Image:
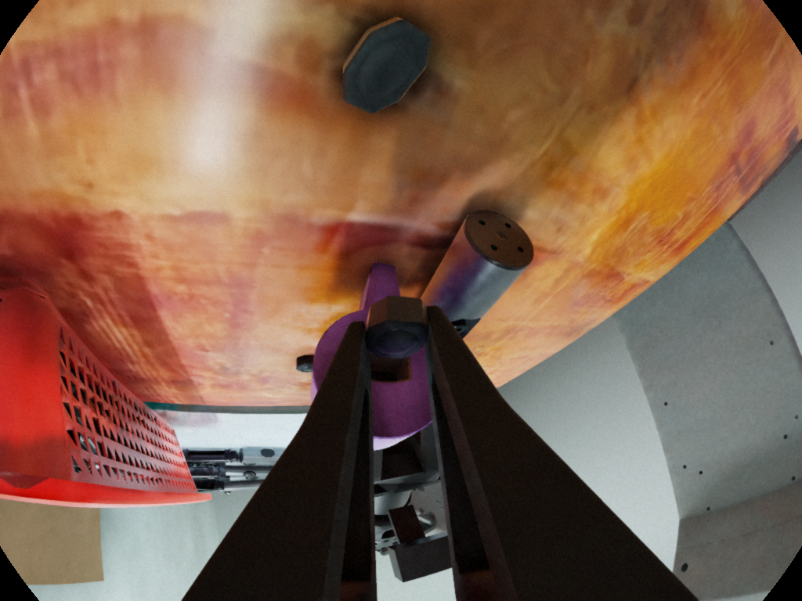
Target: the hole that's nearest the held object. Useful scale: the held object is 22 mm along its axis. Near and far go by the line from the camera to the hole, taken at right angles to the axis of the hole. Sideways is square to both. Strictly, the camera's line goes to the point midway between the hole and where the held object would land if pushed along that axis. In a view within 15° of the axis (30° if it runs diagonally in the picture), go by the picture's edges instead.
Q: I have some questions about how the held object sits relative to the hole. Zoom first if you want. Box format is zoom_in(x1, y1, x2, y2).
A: zoom_in(330, 270, 460, 400)
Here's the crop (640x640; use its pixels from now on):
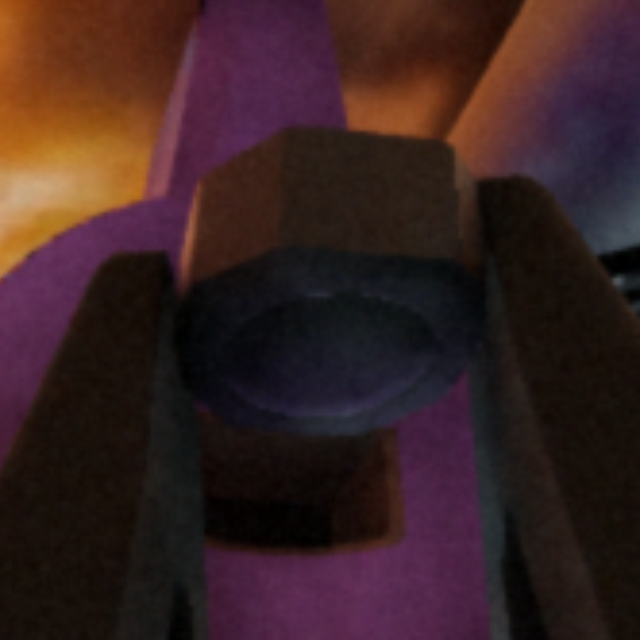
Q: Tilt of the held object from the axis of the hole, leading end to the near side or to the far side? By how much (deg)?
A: 6 degrees to the far side
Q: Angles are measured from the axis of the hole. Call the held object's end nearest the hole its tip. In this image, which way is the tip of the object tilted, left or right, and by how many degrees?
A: Right, 2 degrees
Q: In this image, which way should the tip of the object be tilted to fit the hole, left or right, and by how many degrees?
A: Left, 2 degrees
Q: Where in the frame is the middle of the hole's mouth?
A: [270, 485]
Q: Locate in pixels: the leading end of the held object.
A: [292, 380]
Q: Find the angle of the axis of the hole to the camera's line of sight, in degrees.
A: 25
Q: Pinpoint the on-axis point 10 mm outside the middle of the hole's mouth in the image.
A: [310, 422]
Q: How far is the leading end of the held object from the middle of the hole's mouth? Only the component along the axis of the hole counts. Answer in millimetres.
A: 14.1 mm
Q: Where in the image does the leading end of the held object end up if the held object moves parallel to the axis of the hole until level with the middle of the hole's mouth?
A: [238, 474]
